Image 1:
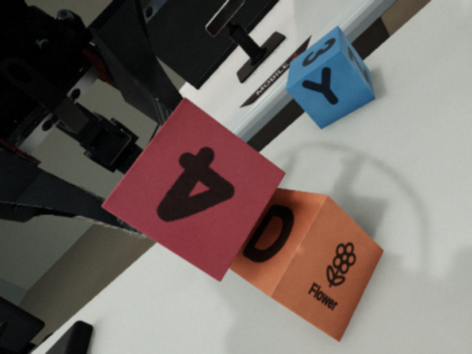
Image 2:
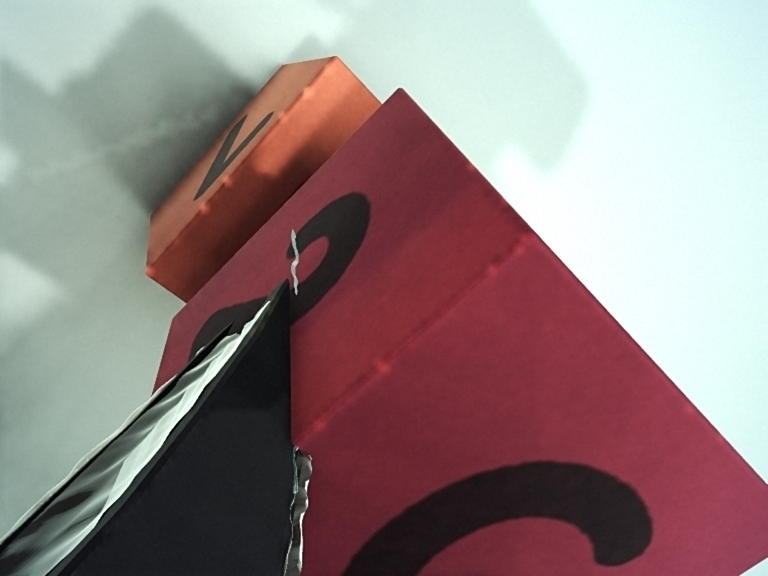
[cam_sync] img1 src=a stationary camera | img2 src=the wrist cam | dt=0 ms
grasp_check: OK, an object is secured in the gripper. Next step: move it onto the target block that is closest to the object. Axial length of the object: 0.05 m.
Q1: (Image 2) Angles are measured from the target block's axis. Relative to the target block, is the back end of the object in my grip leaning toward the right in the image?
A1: No
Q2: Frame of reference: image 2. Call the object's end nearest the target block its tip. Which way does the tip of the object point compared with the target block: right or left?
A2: Right
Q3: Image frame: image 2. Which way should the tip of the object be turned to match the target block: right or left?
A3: Left
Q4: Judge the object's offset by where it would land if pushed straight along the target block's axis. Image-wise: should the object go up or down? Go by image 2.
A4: Up
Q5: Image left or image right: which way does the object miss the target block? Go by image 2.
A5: Image right
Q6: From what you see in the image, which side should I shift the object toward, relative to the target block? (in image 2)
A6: The left
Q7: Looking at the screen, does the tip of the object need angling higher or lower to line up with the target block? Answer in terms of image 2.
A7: Lower
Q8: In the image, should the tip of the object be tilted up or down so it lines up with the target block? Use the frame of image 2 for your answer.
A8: down
